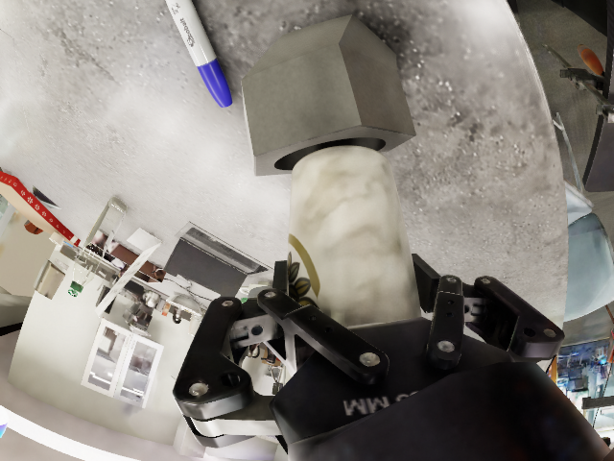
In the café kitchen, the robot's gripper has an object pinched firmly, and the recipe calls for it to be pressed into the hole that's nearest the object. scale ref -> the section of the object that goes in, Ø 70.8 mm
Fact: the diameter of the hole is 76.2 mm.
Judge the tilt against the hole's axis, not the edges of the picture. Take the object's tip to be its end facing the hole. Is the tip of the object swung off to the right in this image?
Yes.
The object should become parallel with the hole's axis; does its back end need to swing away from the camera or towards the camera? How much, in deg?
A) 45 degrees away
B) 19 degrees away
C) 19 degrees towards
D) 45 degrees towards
B
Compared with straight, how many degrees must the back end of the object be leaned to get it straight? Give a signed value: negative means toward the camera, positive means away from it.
+19°
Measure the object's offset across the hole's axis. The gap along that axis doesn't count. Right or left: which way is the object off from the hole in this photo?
It's off to the right.
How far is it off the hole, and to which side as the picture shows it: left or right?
5 mm to the right
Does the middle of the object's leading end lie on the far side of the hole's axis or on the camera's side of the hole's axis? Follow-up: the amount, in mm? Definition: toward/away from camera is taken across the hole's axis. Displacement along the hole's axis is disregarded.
Unclear from this view: somewhere between 5 mm to the camera's side and 9 mm to the far side. I'd look again from closer, or from another side.
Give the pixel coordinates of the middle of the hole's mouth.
(330, 155)
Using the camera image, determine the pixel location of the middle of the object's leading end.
(340, 169)
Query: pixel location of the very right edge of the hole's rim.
(385, 145)
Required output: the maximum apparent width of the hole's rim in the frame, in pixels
114 px
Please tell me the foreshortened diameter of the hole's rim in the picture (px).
24 px
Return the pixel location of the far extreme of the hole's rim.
(332, 164)
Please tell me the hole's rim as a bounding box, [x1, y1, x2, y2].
[274, 137, 385, 170]
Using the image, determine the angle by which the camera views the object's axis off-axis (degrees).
63 degrees
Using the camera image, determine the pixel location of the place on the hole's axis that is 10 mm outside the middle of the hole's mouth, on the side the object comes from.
(333, 170)
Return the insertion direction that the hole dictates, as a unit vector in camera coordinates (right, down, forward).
[-0.20, -0.98, -0.04]
